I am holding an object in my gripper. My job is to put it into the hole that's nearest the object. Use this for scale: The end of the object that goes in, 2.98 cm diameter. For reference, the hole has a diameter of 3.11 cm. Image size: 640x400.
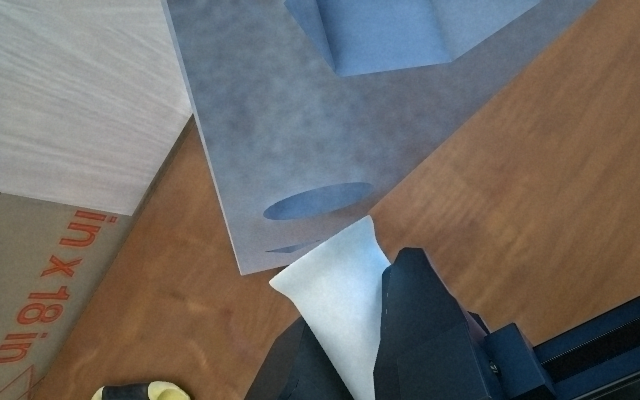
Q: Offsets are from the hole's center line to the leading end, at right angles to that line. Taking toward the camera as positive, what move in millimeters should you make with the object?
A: -7 mm
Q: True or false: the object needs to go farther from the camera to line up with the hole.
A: True
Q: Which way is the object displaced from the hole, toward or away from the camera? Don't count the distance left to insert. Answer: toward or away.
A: toward
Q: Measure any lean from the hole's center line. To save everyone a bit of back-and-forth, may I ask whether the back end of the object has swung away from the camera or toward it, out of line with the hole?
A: Away
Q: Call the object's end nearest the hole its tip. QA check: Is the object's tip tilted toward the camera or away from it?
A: The tip is tilted 4° toward the camera.
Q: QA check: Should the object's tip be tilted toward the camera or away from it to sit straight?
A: The tip should be tilted 4° away from the camera.
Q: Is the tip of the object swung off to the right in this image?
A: No.
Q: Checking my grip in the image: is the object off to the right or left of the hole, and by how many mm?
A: Left, 3 mm
